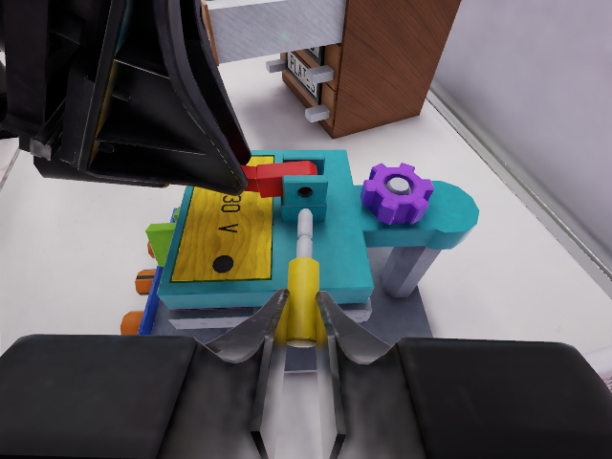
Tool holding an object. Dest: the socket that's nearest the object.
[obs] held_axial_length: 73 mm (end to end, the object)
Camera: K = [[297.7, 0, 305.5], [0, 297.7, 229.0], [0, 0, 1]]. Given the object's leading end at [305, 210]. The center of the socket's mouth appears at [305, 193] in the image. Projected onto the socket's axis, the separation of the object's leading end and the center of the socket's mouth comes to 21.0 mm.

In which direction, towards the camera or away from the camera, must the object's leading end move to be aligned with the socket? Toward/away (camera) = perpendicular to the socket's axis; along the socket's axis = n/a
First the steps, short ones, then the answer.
Leading end at [305, 210], socket at [305, 193]
Gap along the axis ≈ 21.0 mm
Pushed straight in, it lands at [304, 184]
Its miss has a component of 9.1 px towards the camera
Scale that way ≈ 1.13 px/mm
Offset = 9.1 / 1.13 = 8.1 mm
So: away

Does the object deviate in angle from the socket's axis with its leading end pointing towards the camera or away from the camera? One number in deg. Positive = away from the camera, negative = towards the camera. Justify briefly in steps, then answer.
Leading end at [305, 210]
50 mm back along its center line: [303, 294]
If it were straight, that would be at [309, 291]
The difference has a component of 2.1 px away from the camera
At about 0.9 px/mm, that's 2.1 / 0.9 = 2.3 mm
Its back end leans asin(2.3 / 50) = 3° that way, so its leading end points towards the camera
So: -3

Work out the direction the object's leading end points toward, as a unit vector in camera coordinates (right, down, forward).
[0.02, -0.83, 0.56]

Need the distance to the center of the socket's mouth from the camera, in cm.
19.1 cm

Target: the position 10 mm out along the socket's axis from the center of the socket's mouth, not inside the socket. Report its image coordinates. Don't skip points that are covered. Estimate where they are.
[305, 205]
